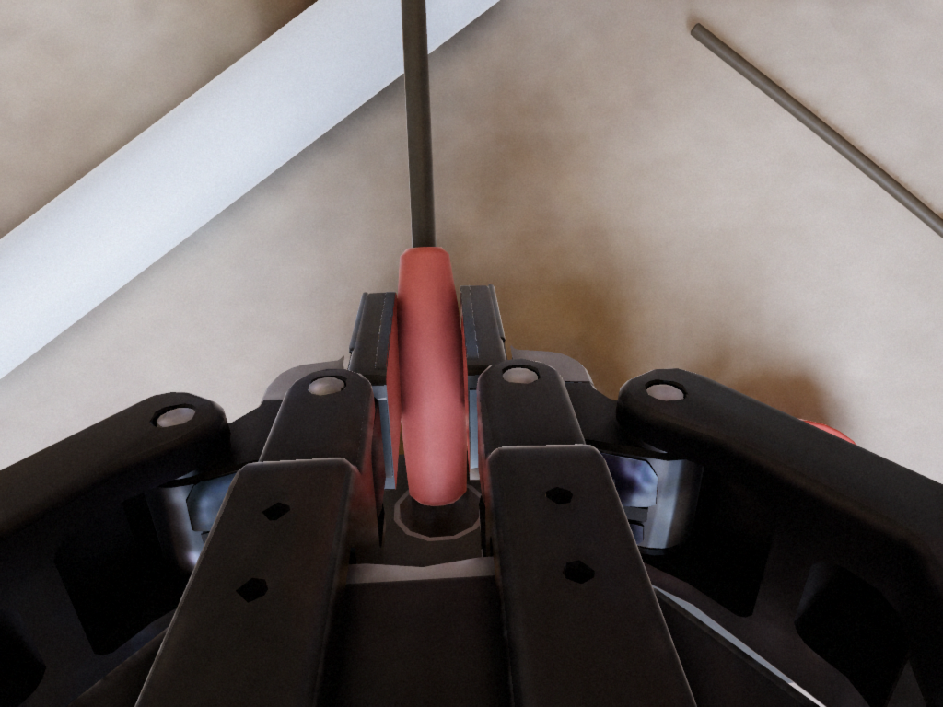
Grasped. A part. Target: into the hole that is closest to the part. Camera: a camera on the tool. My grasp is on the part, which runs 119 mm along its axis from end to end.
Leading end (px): (438, 499)
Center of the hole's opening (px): (440, 508)
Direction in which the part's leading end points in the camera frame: [0.04, 0.99, 0.09]
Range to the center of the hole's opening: 13.6 cm
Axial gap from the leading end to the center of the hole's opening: 3 mm
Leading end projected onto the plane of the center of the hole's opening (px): (438, 510)
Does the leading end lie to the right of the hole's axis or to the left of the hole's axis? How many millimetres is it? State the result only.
0 mm
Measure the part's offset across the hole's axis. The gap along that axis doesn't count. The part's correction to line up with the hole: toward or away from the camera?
Away
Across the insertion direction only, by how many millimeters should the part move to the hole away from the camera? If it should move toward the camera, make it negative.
+1 mm
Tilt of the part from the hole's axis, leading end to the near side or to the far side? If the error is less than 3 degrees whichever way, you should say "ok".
Near side
